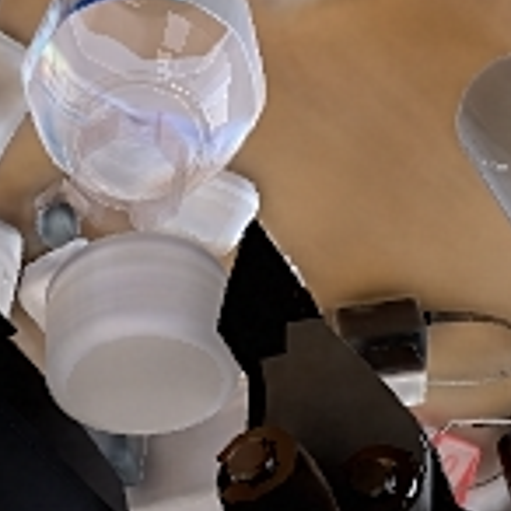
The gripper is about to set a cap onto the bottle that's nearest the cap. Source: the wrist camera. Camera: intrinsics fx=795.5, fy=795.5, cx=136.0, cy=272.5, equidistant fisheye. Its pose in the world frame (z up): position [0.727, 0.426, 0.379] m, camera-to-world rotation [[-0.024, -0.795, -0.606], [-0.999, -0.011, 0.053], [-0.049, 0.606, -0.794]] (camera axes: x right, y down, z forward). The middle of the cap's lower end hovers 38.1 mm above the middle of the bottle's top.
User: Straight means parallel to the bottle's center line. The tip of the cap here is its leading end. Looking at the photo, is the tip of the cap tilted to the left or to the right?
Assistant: To the left.
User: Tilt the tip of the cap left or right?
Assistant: Right
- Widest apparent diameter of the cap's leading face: 186 px
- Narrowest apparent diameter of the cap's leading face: 126 px
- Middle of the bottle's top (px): (127, 186)
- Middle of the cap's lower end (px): (139, 298)
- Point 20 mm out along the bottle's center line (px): (120, 243)
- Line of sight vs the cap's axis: 47°
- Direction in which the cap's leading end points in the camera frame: [-0.05, -0.71, 0.70]
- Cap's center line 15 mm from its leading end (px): (144, 373)
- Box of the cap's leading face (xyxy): [45, 230, 232, 356]
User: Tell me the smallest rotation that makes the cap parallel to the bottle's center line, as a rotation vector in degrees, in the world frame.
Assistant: [-5, 8, 0]
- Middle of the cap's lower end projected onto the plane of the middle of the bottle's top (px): (148, 177)
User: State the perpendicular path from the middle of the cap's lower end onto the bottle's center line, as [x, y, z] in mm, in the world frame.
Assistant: [-2.1, 4.3, 0.0]
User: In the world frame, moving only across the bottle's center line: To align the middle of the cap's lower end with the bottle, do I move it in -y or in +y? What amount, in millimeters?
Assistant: +y, 4 mm
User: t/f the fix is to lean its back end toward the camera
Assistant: true
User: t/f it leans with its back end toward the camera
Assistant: false
